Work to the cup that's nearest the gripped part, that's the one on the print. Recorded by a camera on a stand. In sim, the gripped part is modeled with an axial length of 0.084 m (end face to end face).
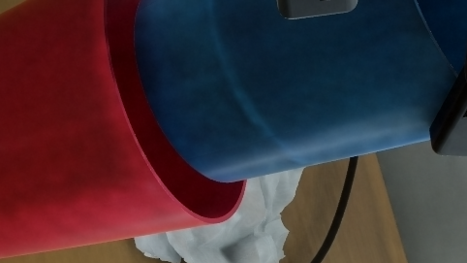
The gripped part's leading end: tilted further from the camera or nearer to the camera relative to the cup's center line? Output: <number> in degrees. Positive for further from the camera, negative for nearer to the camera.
6.1
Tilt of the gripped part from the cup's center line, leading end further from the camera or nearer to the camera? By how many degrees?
Further, 6.1°
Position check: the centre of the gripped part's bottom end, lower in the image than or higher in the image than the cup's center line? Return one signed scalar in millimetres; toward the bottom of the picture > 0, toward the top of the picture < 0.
1.0
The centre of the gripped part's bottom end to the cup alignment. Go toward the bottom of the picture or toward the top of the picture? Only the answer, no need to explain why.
Up
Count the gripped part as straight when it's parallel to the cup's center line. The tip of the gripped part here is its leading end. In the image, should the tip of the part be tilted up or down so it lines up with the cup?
up
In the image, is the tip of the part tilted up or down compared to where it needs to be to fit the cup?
down
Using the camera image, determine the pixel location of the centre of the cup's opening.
(179, 83)
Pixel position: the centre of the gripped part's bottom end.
(197, 81)
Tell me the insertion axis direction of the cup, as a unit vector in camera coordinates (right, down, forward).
[-0.88, 0.27, 0.38]
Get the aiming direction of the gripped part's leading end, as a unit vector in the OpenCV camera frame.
[-0.82, 0.30, 0.48]
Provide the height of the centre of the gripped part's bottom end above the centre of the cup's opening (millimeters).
4.8 mm
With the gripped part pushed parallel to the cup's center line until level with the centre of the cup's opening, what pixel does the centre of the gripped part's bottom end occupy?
(181, 87)
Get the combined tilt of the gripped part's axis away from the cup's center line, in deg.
6.9°
